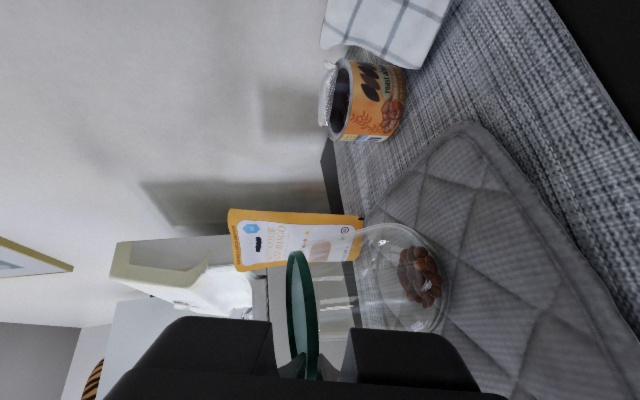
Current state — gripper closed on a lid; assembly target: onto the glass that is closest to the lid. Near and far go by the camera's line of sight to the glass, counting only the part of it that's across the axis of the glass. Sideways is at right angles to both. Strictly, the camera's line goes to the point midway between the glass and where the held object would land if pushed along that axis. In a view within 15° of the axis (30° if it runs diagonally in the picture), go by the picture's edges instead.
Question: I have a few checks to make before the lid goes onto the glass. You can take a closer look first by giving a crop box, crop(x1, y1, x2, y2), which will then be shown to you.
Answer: crop(170, 140, 430, 400)
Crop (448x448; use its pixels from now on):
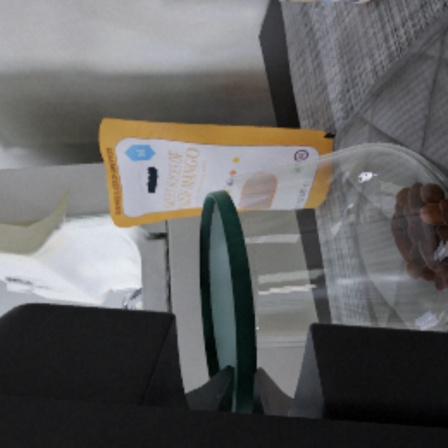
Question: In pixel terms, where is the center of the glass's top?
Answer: (235, 257)
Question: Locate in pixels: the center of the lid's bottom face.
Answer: (228, 296)
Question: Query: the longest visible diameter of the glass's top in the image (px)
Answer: 176 px
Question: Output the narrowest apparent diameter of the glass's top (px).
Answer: 31 px
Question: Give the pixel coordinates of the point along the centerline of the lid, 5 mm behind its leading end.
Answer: (216, 298)
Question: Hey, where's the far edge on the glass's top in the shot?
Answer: (223, 262)
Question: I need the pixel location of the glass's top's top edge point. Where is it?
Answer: (226, 177)
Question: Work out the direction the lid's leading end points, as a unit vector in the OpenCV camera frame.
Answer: [0.96, -0.01, 0.27]
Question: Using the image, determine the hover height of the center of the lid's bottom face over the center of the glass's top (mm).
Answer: 4.0 mm
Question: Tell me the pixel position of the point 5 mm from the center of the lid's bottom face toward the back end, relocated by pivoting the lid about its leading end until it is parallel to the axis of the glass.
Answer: (216, 298)
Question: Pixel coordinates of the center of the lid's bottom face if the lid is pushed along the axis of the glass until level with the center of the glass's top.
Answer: (237, 295)
